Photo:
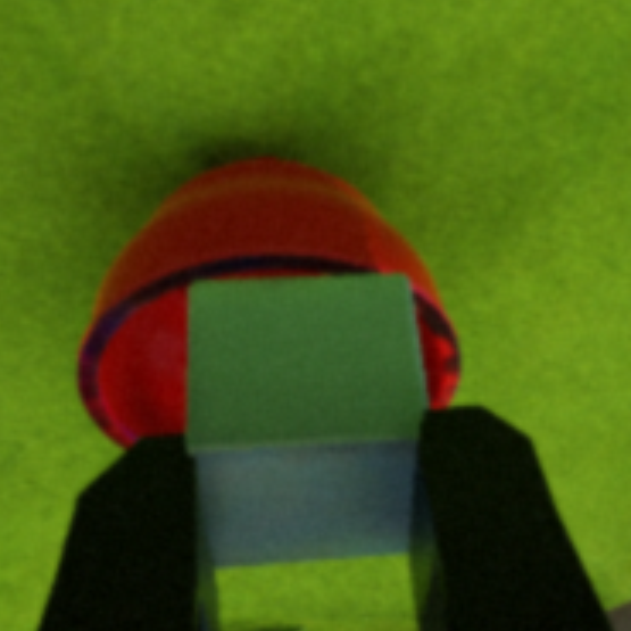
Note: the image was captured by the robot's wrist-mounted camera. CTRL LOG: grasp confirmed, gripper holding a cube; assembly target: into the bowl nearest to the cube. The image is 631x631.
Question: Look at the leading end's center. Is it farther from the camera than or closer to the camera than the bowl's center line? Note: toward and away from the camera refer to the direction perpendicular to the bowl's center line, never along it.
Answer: Closer
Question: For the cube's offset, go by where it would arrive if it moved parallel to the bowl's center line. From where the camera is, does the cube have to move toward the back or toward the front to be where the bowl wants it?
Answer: back
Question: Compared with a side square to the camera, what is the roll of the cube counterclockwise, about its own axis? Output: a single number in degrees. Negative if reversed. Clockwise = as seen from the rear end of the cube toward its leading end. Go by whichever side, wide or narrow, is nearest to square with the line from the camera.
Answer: -1
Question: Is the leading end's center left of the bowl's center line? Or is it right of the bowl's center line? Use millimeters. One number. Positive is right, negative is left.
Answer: 3.6
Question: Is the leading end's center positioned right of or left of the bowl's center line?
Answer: Right
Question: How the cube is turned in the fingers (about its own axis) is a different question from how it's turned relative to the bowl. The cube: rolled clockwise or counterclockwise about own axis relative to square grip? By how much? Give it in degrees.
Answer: 1° clockwise
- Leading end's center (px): [303, 341]
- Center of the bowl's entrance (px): [275, 386]
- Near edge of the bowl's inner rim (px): [266, 271]
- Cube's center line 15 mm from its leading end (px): [309, 443]
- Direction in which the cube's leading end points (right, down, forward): [-0.15, -0.78, 0.60]
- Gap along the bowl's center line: 1.0 mm
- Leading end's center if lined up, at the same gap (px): [276, 393]
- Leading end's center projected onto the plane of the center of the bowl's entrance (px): [302, 334]
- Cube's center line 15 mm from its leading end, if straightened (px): [310, 445]
